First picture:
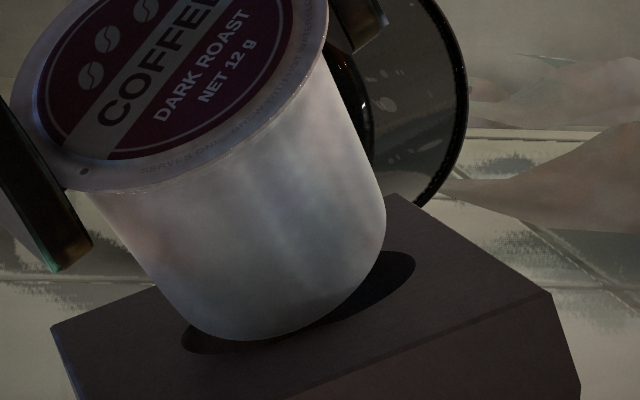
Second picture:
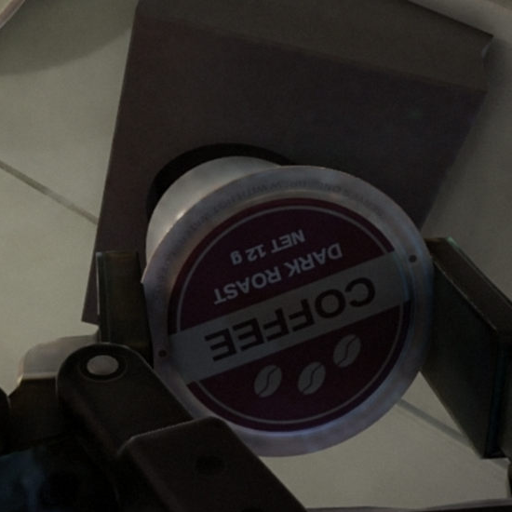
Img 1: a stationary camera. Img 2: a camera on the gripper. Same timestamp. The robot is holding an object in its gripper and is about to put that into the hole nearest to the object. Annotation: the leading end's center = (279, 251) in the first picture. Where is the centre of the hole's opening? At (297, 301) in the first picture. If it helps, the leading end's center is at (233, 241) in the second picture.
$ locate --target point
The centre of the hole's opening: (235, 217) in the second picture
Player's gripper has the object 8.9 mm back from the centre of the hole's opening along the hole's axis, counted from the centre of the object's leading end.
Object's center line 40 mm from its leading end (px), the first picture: (179, 81)
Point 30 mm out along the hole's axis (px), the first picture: (236, 128)
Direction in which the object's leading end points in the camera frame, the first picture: [0.36, 0.64, 0.68]
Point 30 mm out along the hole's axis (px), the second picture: (219, 316)
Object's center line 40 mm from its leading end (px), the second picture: (280, 306)
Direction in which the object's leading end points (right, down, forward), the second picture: [-0.10, -0.24, 0.97]
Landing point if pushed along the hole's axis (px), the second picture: (237, 214)
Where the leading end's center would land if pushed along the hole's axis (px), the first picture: (297, 302)
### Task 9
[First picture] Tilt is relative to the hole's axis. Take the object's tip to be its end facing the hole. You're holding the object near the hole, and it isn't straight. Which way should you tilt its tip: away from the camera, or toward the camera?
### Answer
toward
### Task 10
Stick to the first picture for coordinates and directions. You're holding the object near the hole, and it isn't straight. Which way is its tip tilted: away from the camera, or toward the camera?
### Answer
away
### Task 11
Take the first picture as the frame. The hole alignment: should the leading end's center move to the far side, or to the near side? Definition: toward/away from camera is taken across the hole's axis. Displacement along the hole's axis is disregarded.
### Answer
Far side
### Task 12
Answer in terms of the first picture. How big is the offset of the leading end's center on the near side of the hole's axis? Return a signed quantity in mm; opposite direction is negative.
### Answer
0.9
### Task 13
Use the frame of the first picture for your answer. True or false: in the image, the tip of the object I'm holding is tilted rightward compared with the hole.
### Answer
True
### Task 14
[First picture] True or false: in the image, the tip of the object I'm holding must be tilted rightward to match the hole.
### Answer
False
